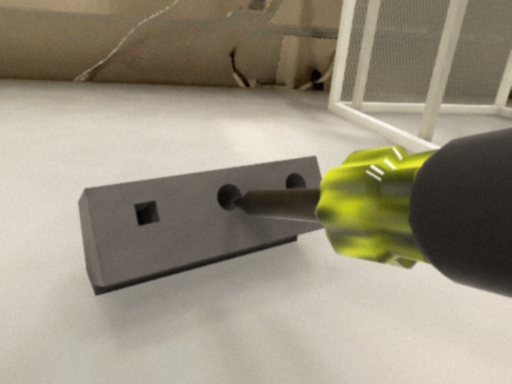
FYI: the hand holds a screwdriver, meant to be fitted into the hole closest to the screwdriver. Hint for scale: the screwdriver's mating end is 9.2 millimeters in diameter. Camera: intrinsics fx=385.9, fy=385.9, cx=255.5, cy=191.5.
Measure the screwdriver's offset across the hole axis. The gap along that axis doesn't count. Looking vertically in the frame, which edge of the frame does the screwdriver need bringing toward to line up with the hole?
The top edge
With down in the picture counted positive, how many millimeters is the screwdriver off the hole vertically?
2 mm
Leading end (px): (234, 202)
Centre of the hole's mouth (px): (229, 197)
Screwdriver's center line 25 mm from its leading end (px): (268, 203)
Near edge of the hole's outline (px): (217, 202)
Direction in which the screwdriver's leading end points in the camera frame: [-0.50, 0.01, 0.87]
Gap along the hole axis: 1 mm
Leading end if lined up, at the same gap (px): (231, 196)
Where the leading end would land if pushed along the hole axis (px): (232, 202)
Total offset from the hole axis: 2 mm
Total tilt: 10°
